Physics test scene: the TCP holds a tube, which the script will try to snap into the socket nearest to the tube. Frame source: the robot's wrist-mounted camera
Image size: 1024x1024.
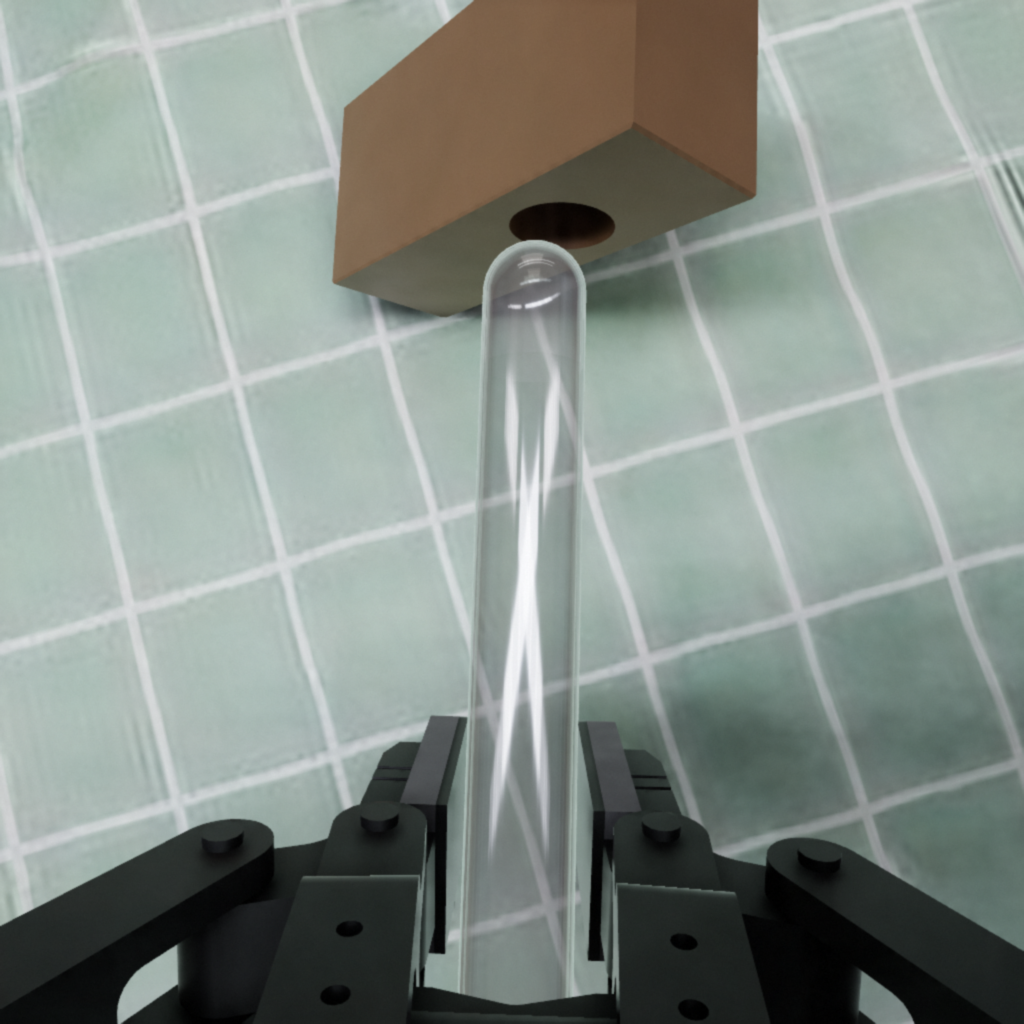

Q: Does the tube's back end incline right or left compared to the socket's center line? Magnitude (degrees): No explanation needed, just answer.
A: 1 degree right
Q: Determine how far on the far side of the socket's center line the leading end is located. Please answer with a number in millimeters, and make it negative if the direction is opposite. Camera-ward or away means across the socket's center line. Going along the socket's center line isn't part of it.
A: 0
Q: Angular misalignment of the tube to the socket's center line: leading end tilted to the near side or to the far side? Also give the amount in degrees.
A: 2 degrees to the far side
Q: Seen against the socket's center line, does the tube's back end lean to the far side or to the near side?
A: near side
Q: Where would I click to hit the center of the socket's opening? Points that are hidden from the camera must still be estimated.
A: (561, 227)
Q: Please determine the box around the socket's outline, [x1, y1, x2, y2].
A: [509, 202, 615, 249]
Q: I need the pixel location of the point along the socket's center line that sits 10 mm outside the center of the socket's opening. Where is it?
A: (560, 278)
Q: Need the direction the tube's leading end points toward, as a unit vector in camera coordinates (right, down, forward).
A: [0.03, -0.99, 0.14]
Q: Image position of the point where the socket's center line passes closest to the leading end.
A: (561, 246)
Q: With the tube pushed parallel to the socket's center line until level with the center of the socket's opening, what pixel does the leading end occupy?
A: (536, 226)
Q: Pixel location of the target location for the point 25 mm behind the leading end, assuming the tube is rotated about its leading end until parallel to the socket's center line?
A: (530, 374)
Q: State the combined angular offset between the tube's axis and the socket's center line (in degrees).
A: 2
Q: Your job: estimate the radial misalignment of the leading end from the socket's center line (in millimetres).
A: 5
